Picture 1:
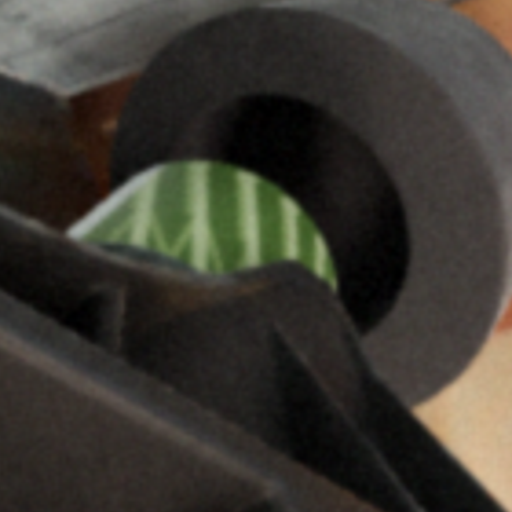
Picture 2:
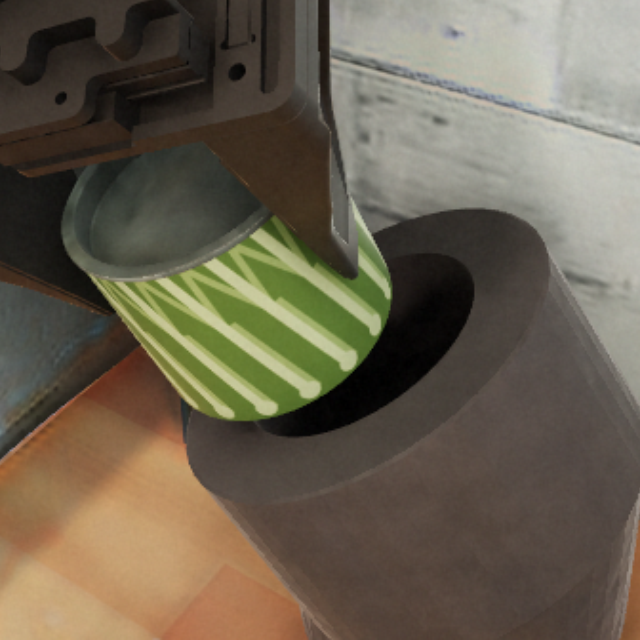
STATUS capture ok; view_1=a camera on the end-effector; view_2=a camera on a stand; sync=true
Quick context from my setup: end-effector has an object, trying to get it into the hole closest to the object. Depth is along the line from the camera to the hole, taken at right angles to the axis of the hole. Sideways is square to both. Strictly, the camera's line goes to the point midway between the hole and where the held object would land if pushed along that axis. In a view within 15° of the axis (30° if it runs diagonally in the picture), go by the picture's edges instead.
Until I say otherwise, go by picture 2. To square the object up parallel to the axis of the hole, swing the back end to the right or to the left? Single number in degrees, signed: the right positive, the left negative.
-3
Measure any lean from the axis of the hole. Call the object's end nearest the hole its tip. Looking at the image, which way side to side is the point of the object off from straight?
Left
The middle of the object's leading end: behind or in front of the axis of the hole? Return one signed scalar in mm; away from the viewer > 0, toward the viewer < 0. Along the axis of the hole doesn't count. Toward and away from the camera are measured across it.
9.2
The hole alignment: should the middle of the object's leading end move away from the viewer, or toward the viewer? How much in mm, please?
Toward, 9.2 mm
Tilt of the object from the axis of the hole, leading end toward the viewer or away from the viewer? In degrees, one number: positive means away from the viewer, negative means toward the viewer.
16
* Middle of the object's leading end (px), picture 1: (206, 281)
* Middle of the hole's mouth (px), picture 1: (272, 227)
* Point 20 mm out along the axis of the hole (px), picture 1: (232, 255)
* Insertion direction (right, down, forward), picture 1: [0.61, -0.28, 0.74]
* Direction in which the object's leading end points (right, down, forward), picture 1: [0.35, -0.31, 0.88]
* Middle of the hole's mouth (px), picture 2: (357, 339)
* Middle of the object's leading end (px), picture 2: (277, 319)
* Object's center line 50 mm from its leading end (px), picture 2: (195, 189)
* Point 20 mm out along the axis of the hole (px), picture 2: (318, 283)
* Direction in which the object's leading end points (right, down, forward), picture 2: [0.40, 0.70, 0.59]
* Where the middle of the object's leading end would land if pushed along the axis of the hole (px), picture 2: (304, 356)
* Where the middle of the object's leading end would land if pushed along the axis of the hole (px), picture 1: (234, 262)
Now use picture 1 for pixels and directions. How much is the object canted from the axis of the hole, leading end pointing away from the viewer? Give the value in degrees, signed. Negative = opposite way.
13
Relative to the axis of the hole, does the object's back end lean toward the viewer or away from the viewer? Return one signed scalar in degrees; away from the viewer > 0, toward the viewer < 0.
-13
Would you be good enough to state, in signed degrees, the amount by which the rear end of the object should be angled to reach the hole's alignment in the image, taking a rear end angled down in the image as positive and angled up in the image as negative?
-11°
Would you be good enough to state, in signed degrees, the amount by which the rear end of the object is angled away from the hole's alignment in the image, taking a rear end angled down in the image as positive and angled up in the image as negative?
+11°
